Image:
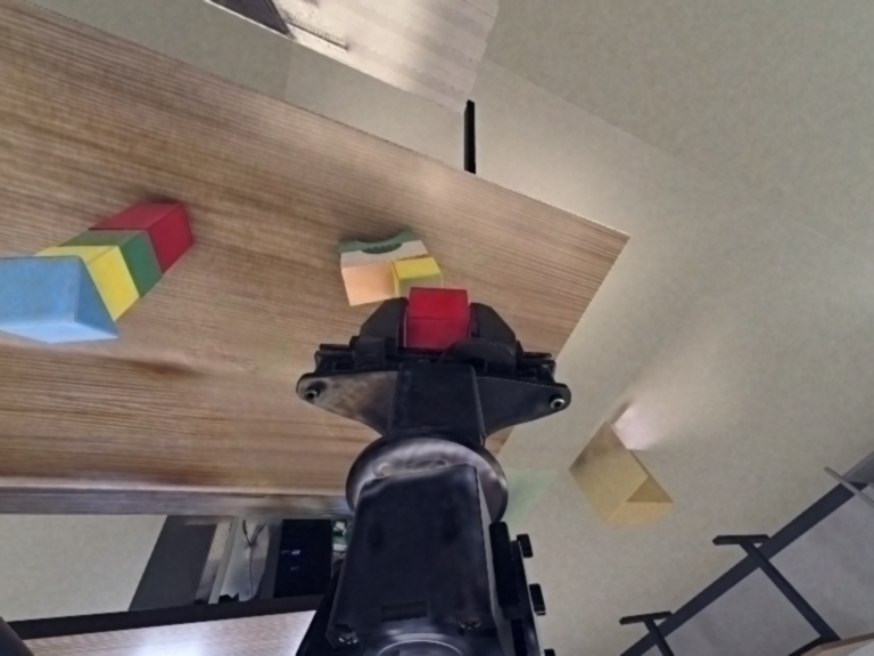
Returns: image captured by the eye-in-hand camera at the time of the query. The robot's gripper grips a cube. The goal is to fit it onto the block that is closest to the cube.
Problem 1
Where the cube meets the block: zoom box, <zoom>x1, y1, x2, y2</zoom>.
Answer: <zoom>330, 210, 500, 380</zoom>
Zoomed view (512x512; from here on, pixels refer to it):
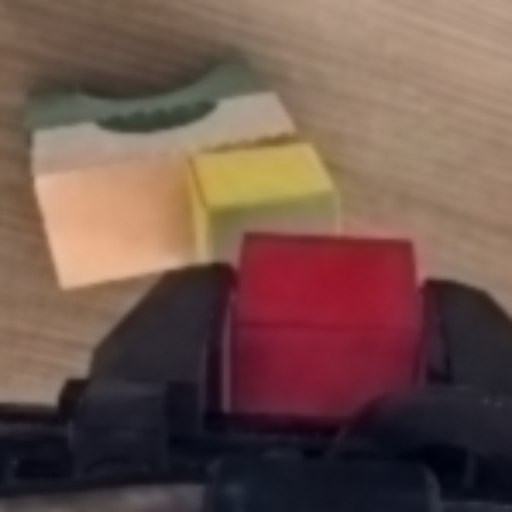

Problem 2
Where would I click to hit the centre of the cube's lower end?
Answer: (324, 301)

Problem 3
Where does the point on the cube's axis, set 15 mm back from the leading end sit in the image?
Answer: (323, 346)

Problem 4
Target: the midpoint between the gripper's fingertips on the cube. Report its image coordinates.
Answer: (323, 331)

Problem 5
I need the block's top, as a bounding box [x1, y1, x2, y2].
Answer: [202, 190, 345, 330]

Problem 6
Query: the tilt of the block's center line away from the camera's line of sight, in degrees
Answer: 29

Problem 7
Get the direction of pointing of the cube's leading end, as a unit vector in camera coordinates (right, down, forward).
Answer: [0.01, -0.57, 0.82]

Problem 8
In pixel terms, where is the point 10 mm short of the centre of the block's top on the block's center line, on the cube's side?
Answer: (285, 284)

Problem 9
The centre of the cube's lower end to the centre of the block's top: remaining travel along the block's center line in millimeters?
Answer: 35.1 mm

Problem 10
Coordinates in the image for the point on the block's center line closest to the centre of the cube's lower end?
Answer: (310, 345)

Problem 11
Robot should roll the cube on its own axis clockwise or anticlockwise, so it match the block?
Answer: anticlockwise

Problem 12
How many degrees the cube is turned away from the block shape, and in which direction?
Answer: 5° clockwise

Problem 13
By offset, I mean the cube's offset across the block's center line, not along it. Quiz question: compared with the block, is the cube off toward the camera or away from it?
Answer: Toward it

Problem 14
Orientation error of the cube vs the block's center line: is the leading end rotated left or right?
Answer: Right

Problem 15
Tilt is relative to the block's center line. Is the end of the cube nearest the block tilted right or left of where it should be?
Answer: right

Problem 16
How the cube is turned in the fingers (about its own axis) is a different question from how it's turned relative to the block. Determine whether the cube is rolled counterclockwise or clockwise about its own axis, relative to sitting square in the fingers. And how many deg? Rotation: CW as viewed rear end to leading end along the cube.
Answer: 0°
